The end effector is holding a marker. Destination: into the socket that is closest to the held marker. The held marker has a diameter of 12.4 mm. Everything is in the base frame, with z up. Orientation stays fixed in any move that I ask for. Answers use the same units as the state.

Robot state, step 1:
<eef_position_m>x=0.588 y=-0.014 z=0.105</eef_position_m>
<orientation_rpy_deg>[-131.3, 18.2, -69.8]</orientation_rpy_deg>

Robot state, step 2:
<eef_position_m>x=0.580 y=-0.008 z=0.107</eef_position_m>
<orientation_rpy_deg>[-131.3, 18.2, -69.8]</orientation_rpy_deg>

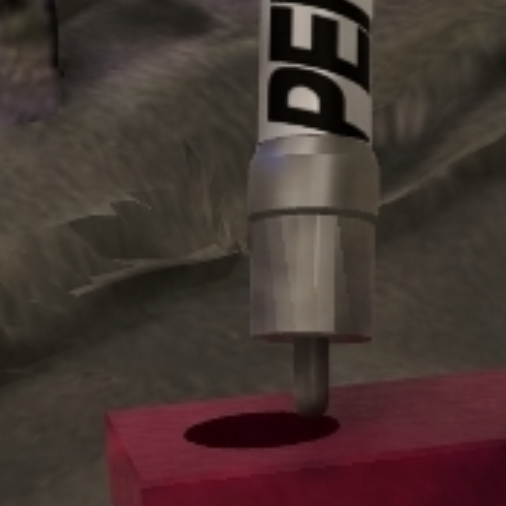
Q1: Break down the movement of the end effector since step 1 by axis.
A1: x=-0.008 y=0.006 z=0.002
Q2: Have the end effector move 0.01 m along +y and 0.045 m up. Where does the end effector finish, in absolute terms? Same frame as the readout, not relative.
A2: x=0.580 y=0.002 z=0.152
